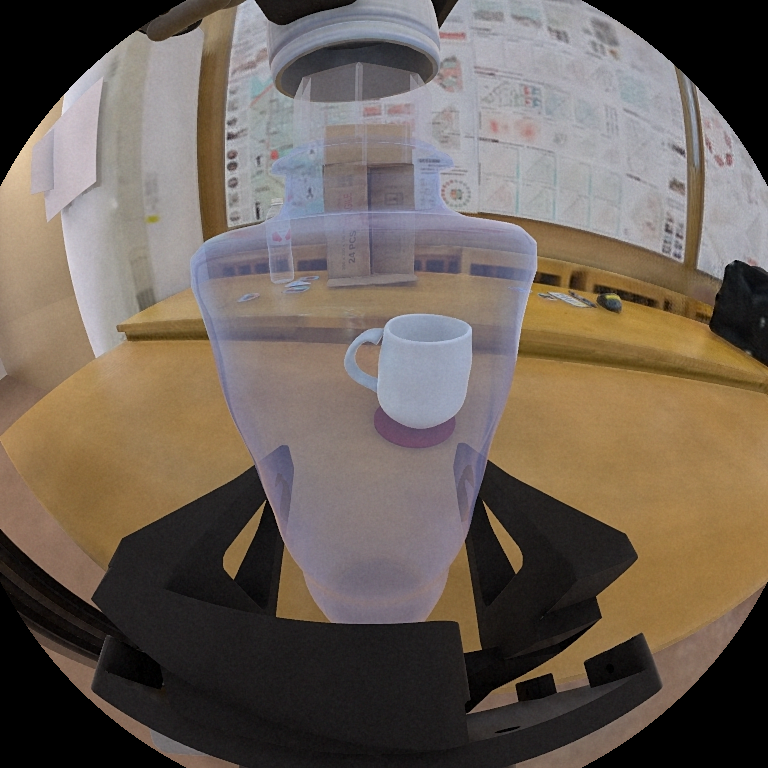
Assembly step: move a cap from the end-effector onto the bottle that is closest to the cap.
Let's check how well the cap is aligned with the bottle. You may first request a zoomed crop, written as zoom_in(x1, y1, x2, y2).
zoom_in(220, 0, 490, 270)
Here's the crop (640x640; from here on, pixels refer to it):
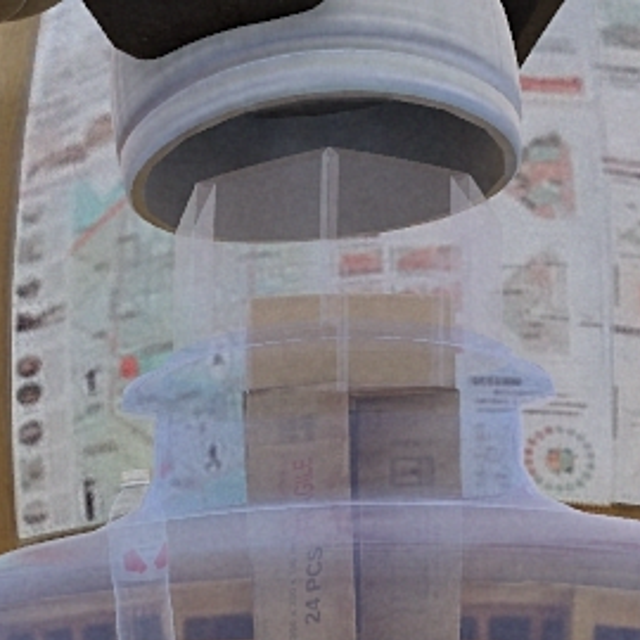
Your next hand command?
Tilt the cap's rear end 5° right, pivoting on its leading end. Move the cap 1.1 mm right and 3.1 mm farther from the camera. Then push it straight on.
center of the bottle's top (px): (337, 218)
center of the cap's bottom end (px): (324, 180)
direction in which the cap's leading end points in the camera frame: [0.09, 0.83, 0.54]
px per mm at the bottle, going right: 11.9
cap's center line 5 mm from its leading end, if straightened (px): (324, 136)
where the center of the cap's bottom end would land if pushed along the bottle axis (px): (324, 204)
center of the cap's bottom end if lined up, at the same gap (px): (337, 195)
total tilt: 5°
